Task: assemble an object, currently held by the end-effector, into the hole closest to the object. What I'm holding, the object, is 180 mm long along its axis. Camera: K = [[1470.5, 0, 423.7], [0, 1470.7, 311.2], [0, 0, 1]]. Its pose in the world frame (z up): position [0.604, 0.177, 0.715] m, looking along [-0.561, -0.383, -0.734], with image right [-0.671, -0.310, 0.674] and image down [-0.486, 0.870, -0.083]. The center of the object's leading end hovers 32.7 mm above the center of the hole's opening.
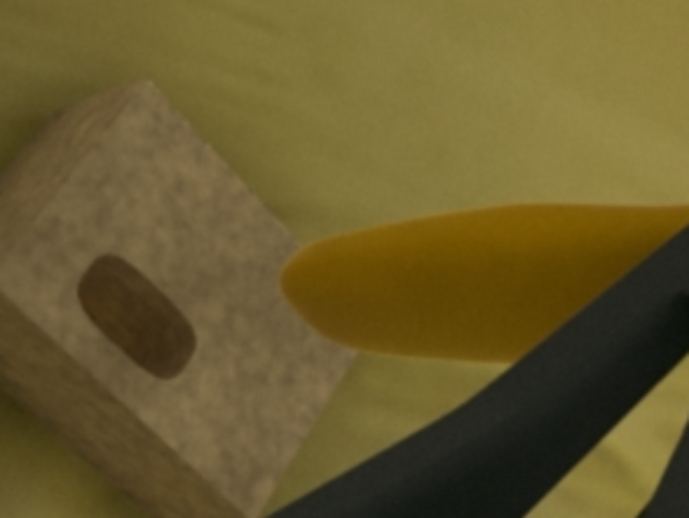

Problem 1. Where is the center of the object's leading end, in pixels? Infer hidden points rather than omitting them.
[302, 300]
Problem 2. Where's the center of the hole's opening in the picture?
[138, 317]
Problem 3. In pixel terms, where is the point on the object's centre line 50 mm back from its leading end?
[566, 284]
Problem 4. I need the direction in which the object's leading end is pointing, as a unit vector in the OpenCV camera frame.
[-0.67, 0.03, 0.74]
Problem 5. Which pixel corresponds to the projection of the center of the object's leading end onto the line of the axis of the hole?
[265, 298]
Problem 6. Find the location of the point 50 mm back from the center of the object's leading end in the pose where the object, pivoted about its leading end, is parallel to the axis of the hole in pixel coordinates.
[568, 261]
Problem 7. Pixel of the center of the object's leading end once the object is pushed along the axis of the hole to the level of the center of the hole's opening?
[174, 318]
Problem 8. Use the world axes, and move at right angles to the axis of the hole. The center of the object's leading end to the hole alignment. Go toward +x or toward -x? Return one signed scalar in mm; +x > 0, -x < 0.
5.7
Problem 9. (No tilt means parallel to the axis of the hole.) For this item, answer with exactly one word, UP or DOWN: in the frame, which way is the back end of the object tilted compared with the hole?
DOWN
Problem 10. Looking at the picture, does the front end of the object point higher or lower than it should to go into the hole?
higher
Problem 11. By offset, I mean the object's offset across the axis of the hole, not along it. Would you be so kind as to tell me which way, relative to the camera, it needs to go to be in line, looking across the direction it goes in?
Toward the camera
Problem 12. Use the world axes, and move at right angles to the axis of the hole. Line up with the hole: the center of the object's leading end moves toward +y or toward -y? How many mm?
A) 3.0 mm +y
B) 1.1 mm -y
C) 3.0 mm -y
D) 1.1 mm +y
A
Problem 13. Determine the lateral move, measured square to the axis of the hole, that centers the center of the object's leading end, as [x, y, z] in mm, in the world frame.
[5.7, 3.0, 0.0]
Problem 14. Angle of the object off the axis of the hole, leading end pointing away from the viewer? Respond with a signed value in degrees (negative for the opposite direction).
1
